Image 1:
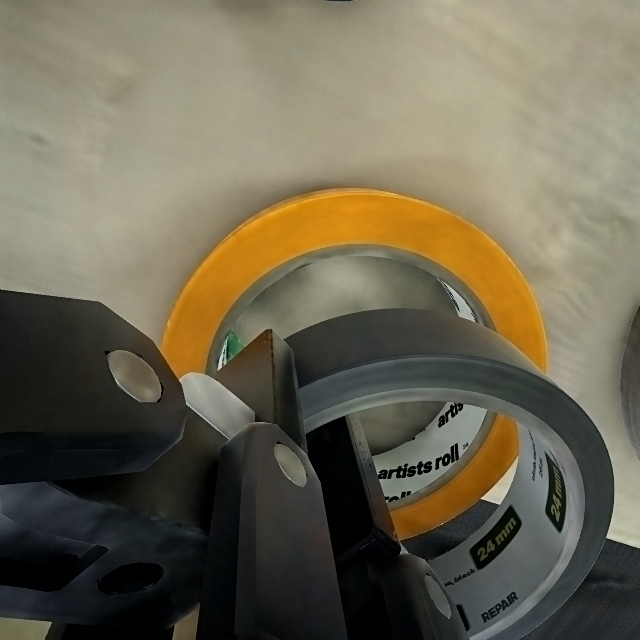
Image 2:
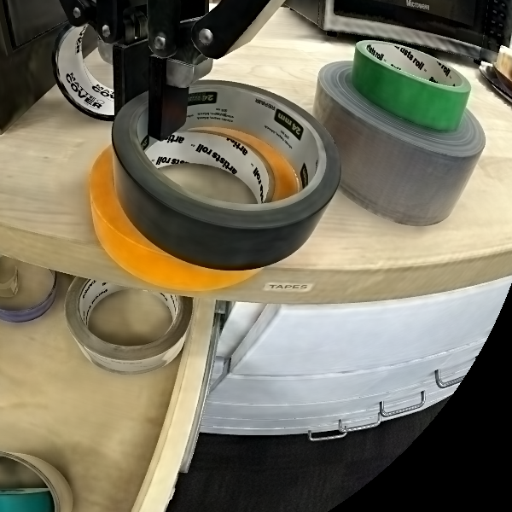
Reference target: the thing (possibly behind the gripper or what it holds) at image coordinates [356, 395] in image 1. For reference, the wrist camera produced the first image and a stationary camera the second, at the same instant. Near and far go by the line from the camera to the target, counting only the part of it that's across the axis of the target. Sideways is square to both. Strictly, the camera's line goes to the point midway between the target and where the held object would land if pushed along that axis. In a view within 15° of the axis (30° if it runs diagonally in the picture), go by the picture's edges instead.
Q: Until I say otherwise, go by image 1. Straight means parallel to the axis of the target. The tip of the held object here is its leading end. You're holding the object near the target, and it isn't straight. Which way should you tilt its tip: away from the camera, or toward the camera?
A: away
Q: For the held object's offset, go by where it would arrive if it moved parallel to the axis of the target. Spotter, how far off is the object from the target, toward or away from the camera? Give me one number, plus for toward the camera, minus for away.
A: -18.9 mm
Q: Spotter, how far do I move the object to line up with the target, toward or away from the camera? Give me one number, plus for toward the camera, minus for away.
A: +18.9 mm
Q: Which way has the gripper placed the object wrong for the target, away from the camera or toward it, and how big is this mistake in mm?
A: Away from the camera, 18.9 mm.
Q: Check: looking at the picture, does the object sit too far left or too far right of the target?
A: Too far right
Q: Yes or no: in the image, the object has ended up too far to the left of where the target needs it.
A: No
